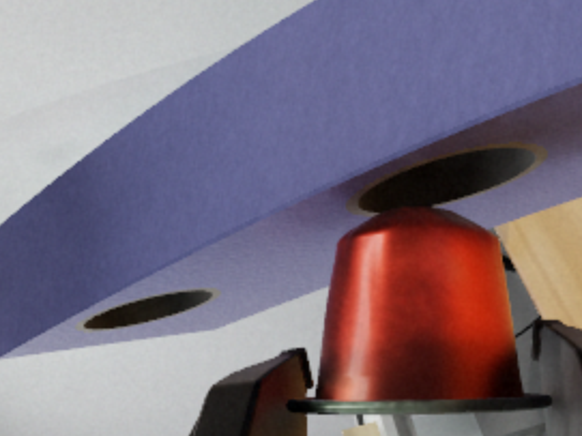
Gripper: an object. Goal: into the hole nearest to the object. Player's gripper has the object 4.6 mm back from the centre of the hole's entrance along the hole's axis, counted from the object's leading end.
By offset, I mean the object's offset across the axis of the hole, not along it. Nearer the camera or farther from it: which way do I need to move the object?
Farther from it.
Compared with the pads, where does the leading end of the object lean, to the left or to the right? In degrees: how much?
Right, 2°
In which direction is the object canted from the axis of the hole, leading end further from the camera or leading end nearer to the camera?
Further
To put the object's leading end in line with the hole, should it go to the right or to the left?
Right
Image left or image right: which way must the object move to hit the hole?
Image right
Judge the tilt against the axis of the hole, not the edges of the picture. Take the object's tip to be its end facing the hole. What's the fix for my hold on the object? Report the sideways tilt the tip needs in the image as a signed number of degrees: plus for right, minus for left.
-14°
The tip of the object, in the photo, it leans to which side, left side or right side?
right
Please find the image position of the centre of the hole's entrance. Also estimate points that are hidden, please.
[447, 182]
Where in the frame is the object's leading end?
[415, 215]
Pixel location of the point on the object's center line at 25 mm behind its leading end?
[419, 391]
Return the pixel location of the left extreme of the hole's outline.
[358, 207]
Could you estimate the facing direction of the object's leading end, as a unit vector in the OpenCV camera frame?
[-0.02, -1.00, 0.00]
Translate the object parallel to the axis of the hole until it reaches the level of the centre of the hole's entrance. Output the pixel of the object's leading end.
[407, 185]
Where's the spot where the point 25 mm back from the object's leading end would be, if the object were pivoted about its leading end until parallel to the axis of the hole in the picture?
[462, 385]
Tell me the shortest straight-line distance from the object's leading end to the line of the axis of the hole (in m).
0.0074 m
